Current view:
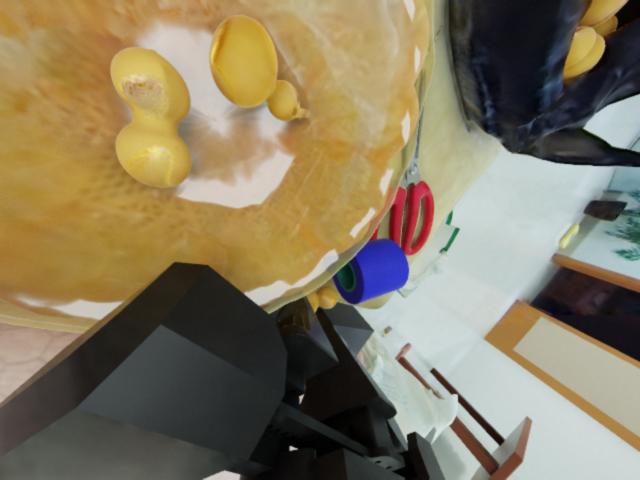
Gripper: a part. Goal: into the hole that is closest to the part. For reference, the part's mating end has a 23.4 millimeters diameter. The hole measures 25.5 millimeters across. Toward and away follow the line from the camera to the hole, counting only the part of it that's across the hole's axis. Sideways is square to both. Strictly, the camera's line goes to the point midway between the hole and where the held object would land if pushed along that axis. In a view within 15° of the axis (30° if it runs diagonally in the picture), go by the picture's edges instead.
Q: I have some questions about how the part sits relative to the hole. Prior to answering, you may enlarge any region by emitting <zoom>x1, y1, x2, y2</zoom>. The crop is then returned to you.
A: <zoom>270, 230, 380, 340</zoom>
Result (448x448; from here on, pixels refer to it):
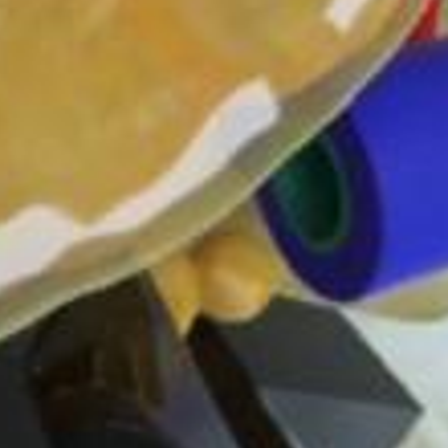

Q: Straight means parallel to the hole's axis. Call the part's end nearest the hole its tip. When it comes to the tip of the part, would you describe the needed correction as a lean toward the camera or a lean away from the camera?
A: Away

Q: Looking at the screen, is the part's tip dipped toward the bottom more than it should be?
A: Yes
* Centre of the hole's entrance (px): (306, 183)
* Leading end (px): (279, 264)
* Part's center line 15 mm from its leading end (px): (210, 277)
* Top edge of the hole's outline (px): (289, 127)
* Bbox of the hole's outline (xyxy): [276, 126, 341, 241]
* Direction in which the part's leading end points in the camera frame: [0.98, -0.14, 0.15]
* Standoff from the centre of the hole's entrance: 10.2 mm
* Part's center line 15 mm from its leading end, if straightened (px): (216, 284)
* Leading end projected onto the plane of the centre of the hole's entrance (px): (319, 251)
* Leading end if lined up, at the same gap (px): (266, 194)
